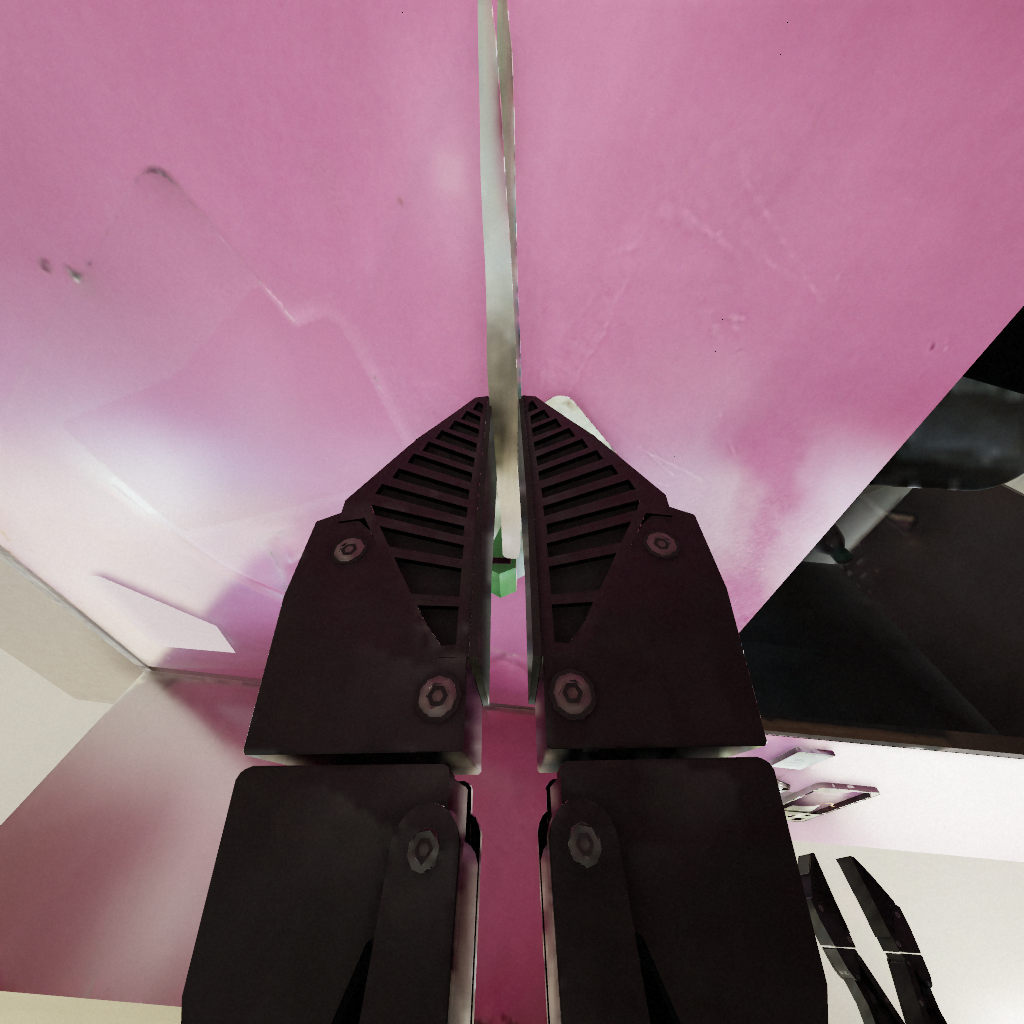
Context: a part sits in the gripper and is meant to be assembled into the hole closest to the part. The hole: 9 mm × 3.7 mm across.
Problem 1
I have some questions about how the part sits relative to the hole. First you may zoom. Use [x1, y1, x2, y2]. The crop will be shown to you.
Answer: [440, 490, 560, 610]
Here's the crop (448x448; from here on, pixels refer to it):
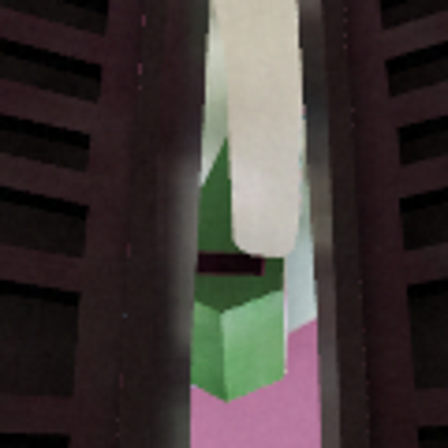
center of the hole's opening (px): (226, 263)
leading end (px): (265, 248)
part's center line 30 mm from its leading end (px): (261, 98)
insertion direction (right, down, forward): [0.02, 0.79, 0.61]
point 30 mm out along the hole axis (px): (216, 75)
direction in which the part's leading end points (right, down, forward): [0.01, 0.60, 0.80]
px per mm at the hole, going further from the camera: 5.8
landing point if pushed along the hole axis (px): (266, 303)
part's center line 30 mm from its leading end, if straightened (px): (259, 41)
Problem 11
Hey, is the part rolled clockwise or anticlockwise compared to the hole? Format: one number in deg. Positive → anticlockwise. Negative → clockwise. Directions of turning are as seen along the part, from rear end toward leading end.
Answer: -6
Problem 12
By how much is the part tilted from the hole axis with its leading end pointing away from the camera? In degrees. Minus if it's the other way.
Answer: 15
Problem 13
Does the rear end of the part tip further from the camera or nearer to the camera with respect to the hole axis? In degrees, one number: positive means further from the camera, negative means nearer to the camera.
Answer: -15
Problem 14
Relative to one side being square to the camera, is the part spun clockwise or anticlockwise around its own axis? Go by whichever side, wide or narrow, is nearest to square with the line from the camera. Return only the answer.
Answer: clockwise
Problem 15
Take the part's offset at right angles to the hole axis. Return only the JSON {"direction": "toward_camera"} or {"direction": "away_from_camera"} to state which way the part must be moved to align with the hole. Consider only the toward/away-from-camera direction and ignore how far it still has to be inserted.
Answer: {"direction": "away_from_camera"}
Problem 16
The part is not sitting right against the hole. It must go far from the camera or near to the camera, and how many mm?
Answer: Far from the camera, by 7.1 mm.
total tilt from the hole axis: 15°
